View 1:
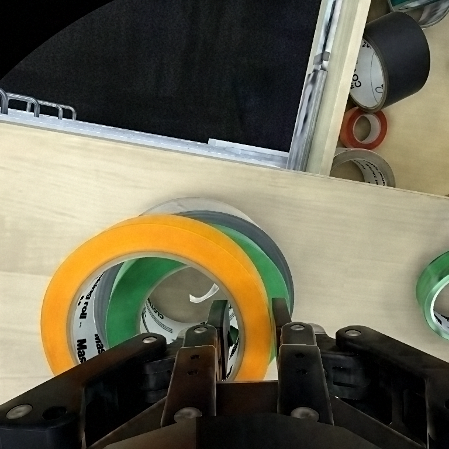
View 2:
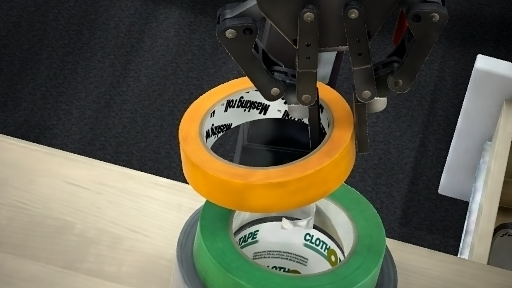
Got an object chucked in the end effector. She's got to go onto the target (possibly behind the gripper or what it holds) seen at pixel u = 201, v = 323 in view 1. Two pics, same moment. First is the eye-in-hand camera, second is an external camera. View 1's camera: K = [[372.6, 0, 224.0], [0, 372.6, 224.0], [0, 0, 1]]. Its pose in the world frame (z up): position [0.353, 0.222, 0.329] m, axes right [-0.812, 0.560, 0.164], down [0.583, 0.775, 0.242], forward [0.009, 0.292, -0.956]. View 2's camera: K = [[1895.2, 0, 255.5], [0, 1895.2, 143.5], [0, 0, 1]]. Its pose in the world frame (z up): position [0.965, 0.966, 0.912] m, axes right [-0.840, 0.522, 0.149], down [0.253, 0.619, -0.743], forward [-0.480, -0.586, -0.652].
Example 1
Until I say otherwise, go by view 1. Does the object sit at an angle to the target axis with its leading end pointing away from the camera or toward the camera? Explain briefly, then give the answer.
Leading end at (165, 315)
10 mm back along its center line: (161, 325)
If it were straight, that would be at (166, 325)
The difference has a component of 1.1 px toward the camera
At about 1.85 px/mm, that's 1.1 / 1.85 = 0.6 mm
Its rear end leans asin(0.6 / 10) = 3° that way, so its leading end points away from the camera
=> Away
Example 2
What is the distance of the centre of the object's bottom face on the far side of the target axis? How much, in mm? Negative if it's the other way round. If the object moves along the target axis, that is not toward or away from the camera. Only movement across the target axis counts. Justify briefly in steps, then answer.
View 1: leading end at (165, 315), target at (201, 323)
View 2: leading end at (268, 156), target at (293, 229)
Let g be the gap along the axis, d the offset away from view 1's camera, and s the offset to the right in view 1
s ≈ -19.2 mm
In view 1 it looks -8.1 mm out along the axis: 0.49 g + 0.87 d + 0.07 s = -8.1
In view 2 it looks 40.0 mm out along the axis: 0.73 g - 0.67 d + 0.14 s = 40.0
Solving: g = 33.9 mm, d = -26.8 mm
=> -26.8
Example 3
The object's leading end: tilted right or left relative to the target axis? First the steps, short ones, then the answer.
Leading end at (165, 315)
10 mm back along its center line: (161, 325)
If it were straight, that would be at (166, 325)
The difference has a component of 4.6 px left
At about 2.09 px/mm, that's 4.6 / 2.09 = 2.2 mm
Its rear end leans asin(2.2 / 10) = 13° that way, so its leading end points right
=> Right
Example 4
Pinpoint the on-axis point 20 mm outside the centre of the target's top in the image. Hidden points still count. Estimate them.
(205, 341)
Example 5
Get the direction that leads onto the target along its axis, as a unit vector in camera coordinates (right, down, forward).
[-0.16, -0.24, 0.96]
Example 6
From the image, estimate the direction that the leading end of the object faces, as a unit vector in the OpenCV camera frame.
[0.06, -0.21, 0.98]
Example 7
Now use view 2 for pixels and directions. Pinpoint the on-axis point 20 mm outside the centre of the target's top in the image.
(298, 206)
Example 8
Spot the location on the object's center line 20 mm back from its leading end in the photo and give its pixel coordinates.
(266, 131)
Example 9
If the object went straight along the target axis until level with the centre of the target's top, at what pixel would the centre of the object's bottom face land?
(260, 197)
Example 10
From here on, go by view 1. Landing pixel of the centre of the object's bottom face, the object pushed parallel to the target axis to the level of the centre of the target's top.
(165, 288)
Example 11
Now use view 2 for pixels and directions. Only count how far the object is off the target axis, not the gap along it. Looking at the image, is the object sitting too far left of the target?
Yes
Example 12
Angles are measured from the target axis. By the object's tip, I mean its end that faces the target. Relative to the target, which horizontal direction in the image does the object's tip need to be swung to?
Left
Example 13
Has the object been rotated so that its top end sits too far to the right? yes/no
no
